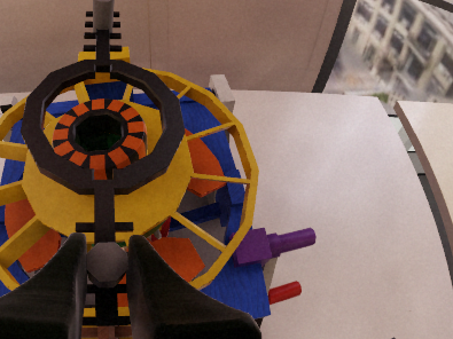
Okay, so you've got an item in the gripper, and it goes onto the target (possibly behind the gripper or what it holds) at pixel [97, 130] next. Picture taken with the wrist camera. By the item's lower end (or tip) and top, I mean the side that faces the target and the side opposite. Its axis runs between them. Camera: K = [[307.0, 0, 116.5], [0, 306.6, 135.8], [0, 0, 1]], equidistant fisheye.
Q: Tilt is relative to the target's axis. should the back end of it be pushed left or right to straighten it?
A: left
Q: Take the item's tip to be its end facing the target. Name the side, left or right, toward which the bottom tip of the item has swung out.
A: left
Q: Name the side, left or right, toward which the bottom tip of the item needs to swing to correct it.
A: right
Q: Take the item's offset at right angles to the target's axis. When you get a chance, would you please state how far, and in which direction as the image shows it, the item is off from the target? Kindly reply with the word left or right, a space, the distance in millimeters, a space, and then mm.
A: right 4.0 mm
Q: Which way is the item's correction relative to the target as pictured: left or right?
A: Left
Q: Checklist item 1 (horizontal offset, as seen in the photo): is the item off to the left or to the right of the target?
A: Right
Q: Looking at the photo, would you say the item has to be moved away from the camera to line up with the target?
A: Yes
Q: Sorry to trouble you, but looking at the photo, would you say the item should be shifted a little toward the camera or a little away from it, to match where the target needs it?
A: away
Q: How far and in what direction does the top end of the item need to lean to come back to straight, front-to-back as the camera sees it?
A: 8° away from the camera
